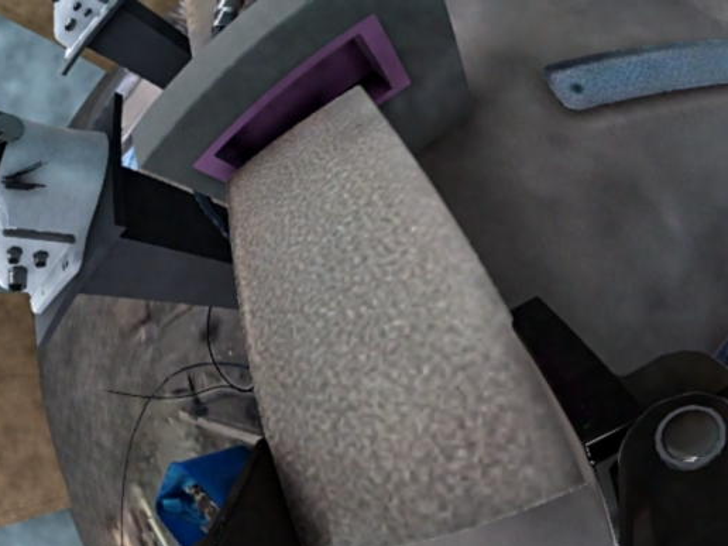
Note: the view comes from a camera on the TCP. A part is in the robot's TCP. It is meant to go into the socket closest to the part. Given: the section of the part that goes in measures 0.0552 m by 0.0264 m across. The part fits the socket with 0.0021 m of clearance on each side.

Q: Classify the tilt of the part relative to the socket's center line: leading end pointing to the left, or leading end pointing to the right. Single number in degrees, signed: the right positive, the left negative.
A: 9
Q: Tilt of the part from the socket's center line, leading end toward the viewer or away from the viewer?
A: away
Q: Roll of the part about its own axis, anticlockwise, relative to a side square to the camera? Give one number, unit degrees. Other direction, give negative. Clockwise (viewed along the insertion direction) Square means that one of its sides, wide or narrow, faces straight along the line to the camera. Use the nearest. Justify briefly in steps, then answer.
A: Across its leading end, its midline runs from (250, 198) to (379, 111)
Square to the camera, that would run from (235, 181) to (387, 133)
So it's rolled about 21° anticlockwise
Final answer: 21
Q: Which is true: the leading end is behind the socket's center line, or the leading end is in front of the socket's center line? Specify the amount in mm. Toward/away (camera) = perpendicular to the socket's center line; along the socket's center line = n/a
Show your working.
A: Leading end at (310, 154), socket at (306, 114)
Gap along the axis ≈ 8.9 mm
Pushed straight in, it lands at (300, 139)
Its miss has a component of 16.7 px away from the viewer
Scale that way ≈ 1.96 px/mm
Offset = 16.7 / 1.96 = 8.5 mm
Final answer: behind, 8.5 mm
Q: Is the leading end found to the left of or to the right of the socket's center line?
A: left
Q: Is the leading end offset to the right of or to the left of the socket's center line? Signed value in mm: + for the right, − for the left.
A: -6.8
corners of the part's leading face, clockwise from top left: (224, 179), (360, 82), (395, 136), (273, 215)
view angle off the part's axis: 36 deg
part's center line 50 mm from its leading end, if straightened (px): (384, 267)
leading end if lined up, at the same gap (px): (317, 129)
